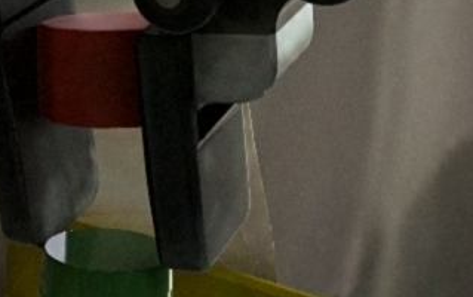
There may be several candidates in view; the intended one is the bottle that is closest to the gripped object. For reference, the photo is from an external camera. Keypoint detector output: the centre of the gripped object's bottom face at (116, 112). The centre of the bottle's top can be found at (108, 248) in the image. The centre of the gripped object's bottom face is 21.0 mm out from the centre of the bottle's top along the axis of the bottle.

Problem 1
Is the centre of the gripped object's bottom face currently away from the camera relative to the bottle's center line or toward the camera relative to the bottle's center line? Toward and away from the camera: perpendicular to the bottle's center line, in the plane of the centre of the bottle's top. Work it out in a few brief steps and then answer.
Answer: Leading end at (116, 112), bottle at (108, 248)
Gap along the axis ≈ 21.0 mm
Pushed straight on, it lands at (109, 242)
Its miss has a component of 6.6 px away from the camera
Scale that way ≈ 2.13 px/mm
Offset = 6.6 / 2.13 = 3.1 mm
So: Away

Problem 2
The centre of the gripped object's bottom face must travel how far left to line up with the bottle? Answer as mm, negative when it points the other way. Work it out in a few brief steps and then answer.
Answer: Leading end at (116, 112), bottle at (108, 248)
Gap along the axis ≈ 21.0 mm
Pushed straight on, it lands at (109, 242)
Its miss has a component of 0.7 px right
Scale that way ≈ 6.38 px/mm
Offset = 0.7 / 6.38 = 0.1 mm
So: 0.1

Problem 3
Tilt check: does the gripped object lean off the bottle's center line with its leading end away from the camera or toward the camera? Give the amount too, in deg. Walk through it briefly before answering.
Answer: Leading end at (116, 112)
10 mm back along its center line: (115, 48)
If it were straight, that would be at (120, 48)
The difference has a component of 0.2 px away from the camera
At about 1.08 px/mm, that's 0.2 / 1.08 = 0.2 mm
Its tail end leans asin(0.2 / 10) = 1° that way, so its leading end points toward the camera
So: 1° toward

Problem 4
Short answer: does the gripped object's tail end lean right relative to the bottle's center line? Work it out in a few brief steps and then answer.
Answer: Leading end at (116, 112)
10 mm back along its center line: (115, 48)
If it were straight, that would be at (120, 48)
The difference has a component of 5.2 px left
At about 6.56 px/mm, that's 5.2 / 6.56 = 0.8 mm
Its tail end leans asin(0.8 / 10) = 5° that way, so its leading end points right
So: No

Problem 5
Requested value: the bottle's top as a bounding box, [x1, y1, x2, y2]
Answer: [43, 227, 173, 272]

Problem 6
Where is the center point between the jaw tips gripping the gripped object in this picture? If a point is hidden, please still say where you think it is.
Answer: (127, 233)

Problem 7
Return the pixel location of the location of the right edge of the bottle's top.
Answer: (174, 252)

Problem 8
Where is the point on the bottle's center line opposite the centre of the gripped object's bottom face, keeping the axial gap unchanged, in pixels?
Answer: (115, 117)
